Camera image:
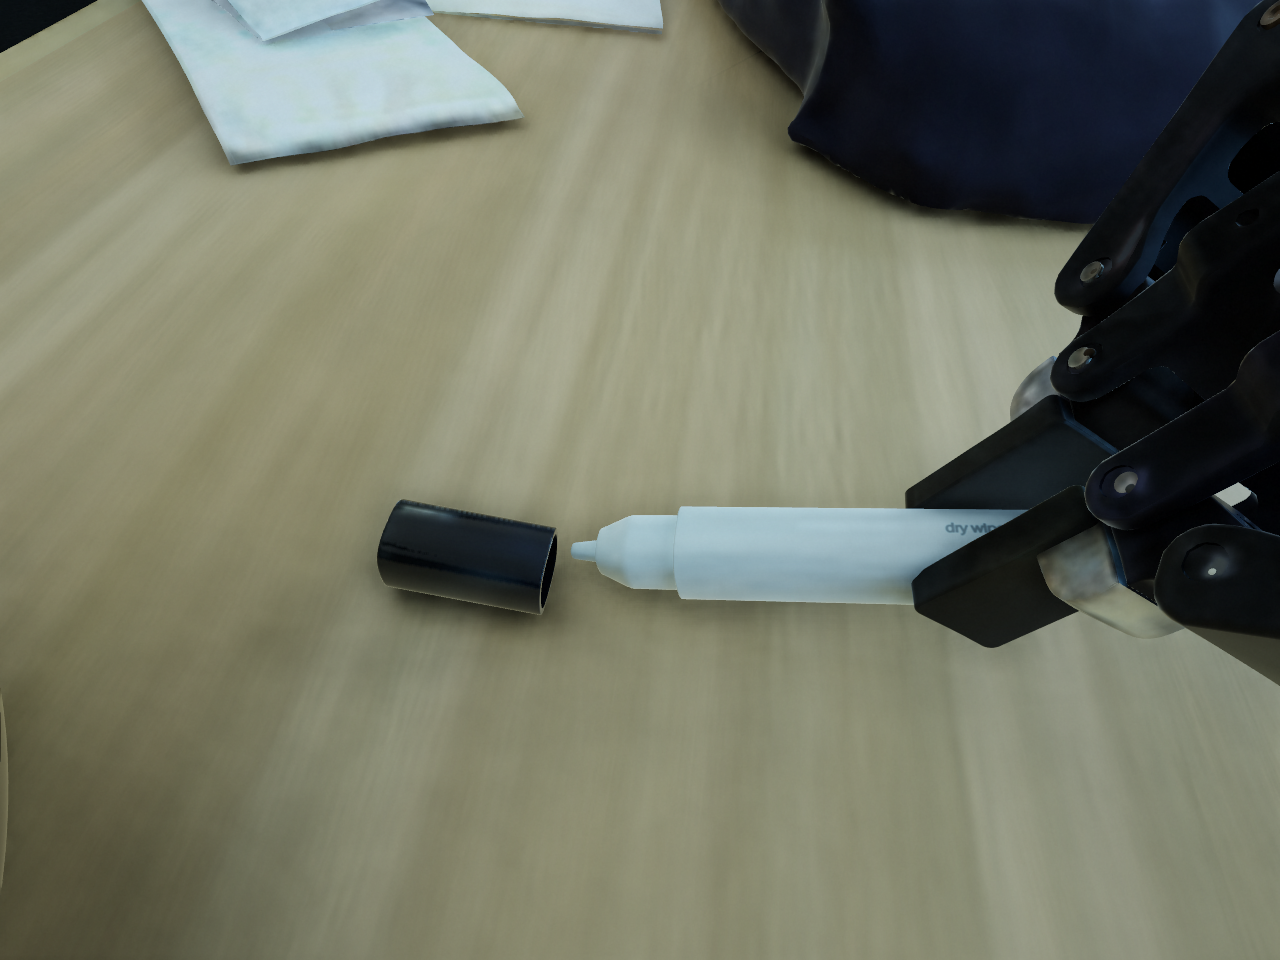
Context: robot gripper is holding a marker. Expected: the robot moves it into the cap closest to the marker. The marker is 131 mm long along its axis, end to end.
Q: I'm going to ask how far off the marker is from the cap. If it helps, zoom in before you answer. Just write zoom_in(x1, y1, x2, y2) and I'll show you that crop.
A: zoom_in(480, 440, 690, 650)
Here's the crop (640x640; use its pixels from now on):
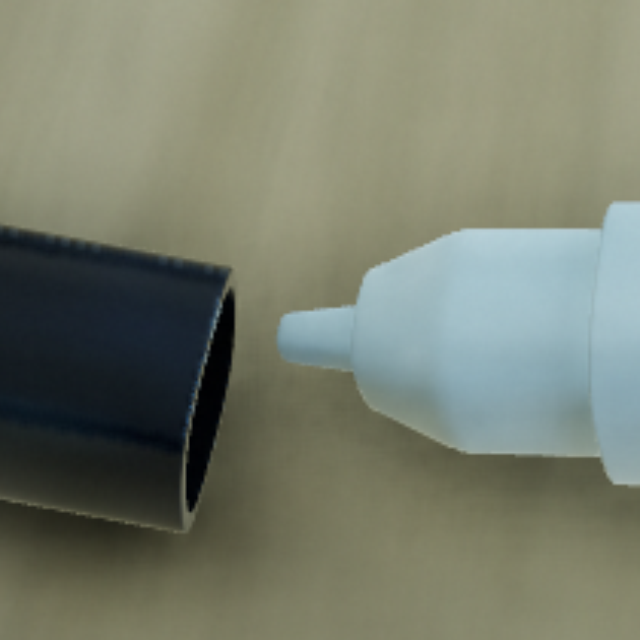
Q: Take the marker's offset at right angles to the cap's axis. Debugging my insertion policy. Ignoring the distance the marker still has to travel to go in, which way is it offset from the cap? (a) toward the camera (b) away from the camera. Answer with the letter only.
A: b
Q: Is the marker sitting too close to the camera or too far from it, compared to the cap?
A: Too far
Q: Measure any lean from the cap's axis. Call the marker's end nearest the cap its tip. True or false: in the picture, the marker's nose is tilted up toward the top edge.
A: False
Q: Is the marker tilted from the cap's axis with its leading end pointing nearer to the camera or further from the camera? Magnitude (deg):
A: further, 13 degrees
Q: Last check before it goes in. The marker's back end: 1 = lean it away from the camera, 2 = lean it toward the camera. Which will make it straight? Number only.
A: 1
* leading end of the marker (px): (277, 337)
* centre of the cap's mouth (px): (210, 400)
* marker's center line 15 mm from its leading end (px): (475, 341)
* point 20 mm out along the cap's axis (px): (483, 451)
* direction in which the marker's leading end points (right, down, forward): [-0.97, 0.00, 0.23]
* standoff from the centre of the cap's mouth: 0.4 cm
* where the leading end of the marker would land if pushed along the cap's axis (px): (230, 328)
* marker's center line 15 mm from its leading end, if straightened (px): (477, 375)
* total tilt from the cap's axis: 16 degrees
